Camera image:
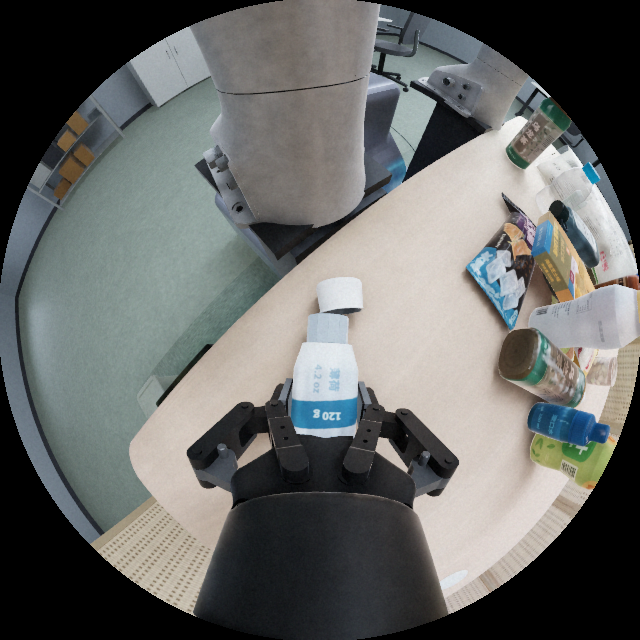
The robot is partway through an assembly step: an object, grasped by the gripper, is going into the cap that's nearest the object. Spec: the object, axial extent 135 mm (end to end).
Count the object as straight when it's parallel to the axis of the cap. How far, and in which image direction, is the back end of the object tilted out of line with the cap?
8° to the left

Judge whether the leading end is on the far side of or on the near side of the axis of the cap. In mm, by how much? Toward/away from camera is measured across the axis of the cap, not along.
Unclear from this view: probably between 18.0 mm to the near side and 6.0 mm to the far side. I'd look again from closer, or from another side.

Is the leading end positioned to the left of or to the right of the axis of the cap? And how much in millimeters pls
left, 11.5 mm
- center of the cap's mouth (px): (341, 311)
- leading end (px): (328, 317)
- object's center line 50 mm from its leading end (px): (325, 379)
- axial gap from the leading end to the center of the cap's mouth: 4.6 mm
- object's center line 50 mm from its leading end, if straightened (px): (334, 379)
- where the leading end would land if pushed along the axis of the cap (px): (327, 311)
